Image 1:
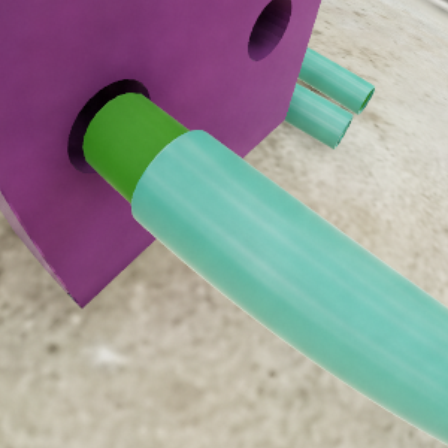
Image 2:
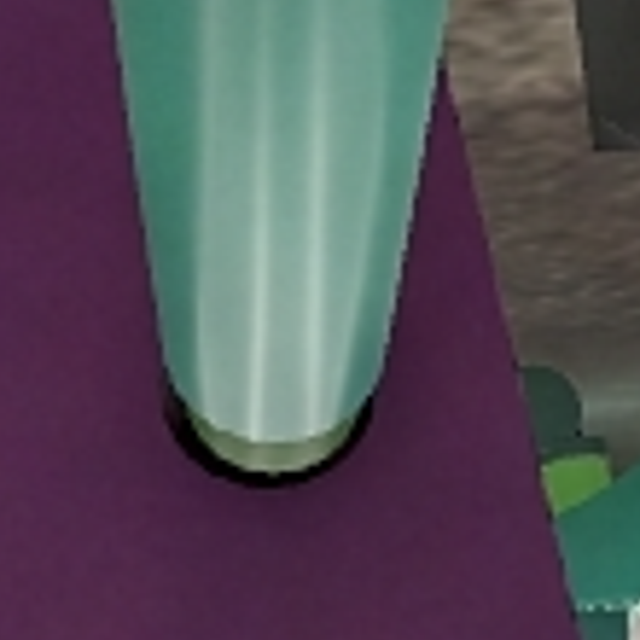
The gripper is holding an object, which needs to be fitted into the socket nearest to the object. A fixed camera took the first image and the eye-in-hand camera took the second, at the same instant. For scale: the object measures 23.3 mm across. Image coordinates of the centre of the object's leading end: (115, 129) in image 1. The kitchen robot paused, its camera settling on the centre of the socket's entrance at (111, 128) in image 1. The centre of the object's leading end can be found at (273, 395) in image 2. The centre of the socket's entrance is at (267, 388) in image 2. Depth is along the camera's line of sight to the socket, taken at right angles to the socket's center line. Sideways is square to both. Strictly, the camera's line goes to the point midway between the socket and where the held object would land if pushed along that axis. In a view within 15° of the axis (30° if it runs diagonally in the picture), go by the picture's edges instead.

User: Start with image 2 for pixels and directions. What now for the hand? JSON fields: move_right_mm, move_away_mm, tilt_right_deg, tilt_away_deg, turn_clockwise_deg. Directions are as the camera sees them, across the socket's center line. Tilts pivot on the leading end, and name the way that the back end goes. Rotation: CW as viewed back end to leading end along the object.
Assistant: {"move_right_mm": -0.7, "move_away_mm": 1.7, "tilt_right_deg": 0, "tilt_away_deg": -3, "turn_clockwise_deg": 0}
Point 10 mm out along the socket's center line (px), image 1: (139, 150)
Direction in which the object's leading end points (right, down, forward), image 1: [-0.79, -0.57, 0.23]
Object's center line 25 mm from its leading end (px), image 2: (274, 319)
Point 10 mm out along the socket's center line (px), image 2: (267, 363)
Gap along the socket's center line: 2.5 mm
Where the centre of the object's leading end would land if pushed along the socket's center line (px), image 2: (273, 401)
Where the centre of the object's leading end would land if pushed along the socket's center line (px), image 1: (109, 123)
